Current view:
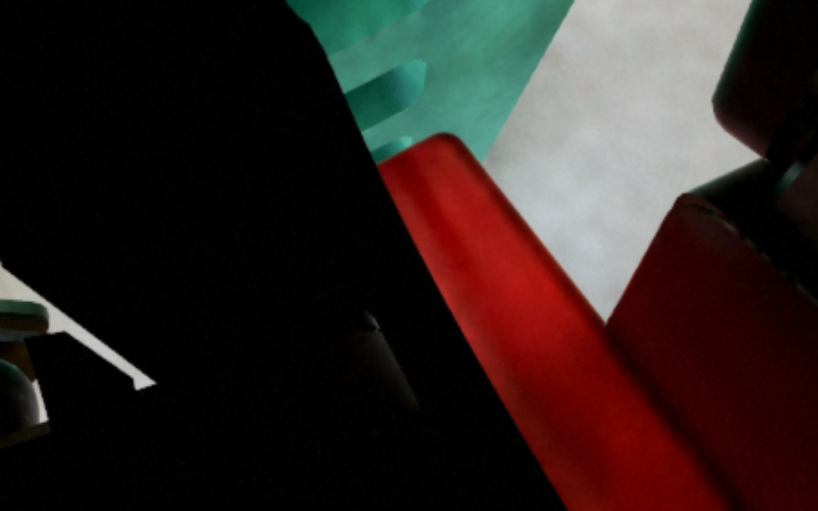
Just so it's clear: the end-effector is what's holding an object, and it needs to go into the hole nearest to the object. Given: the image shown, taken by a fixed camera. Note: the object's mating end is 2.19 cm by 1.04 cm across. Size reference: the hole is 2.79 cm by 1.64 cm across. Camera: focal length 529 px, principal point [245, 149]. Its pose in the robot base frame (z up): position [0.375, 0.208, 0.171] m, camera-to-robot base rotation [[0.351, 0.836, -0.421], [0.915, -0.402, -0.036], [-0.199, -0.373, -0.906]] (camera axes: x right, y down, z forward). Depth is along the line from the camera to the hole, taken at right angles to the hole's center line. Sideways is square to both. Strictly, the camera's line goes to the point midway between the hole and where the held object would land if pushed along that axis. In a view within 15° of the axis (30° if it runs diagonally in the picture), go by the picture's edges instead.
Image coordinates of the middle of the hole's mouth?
[344, 119]
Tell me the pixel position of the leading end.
[382, 170]
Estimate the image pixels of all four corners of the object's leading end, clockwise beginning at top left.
[310, 191], [448, 118], [447, 150], [323, 216]
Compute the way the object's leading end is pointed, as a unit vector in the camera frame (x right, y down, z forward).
[-0.36, -0.75, 0.56]
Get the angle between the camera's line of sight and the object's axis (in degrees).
65°
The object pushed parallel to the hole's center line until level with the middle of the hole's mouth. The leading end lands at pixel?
[345, 111]
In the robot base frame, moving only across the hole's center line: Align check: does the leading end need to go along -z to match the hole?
yes
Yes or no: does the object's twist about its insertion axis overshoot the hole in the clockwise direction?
No
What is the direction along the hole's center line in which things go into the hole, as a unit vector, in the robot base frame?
[-1.00, -0.07, 0.00]
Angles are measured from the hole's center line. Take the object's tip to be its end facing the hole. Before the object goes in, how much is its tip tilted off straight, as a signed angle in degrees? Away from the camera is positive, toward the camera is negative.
+9°
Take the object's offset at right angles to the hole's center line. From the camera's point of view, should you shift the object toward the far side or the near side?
The far side
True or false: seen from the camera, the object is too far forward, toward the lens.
True
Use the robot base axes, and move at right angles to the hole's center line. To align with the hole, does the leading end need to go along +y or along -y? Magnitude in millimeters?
-y, 0.2 mm
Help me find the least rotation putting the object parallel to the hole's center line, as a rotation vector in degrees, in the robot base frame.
[-1, 9, 1]
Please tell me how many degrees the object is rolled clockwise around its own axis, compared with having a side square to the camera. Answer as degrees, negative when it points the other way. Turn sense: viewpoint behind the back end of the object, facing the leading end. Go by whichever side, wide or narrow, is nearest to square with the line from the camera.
+9
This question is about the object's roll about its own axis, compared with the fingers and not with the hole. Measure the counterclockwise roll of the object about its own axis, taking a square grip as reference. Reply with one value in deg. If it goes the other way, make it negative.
+2
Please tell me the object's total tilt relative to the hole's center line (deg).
9°
